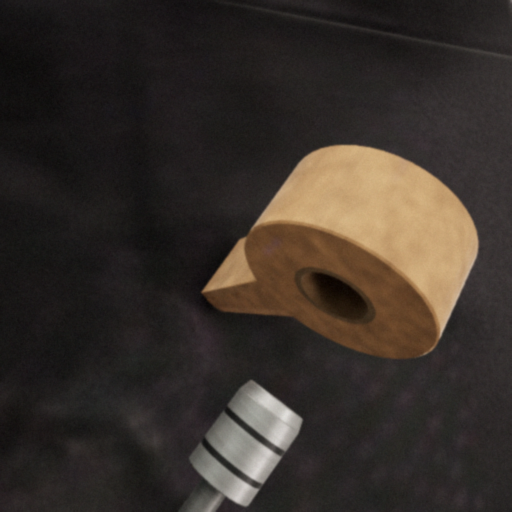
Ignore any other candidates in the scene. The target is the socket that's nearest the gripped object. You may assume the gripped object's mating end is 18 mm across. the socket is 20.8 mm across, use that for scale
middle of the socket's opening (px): (333, 296)
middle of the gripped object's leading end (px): (276, 399)
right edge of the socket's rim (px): (366, 315)
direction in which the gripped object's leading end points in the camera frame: [0.60, -0.78, 0.18]
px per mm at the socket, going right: 3.6

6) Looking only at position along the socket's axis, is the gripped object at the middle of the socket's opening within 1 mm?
no
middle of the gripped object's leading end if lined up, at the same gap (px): (273, 399)
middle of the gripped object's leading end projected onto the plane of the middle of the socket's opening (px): (337, 294)

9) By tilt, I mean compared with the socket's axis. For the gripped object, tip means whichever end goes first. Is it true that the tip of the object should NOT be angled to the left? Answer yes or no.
no

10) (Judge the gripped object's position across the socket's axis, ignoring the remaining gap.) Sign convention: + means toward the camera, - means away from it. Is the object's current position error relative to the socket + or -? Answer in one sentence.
The error is +.

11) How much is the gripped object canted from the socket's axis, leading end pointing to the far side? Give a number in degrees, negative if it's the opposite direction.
-14

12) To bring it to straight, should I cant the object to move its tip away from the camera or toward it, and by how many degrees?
Tip away from the camera, 14°
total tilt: 15°
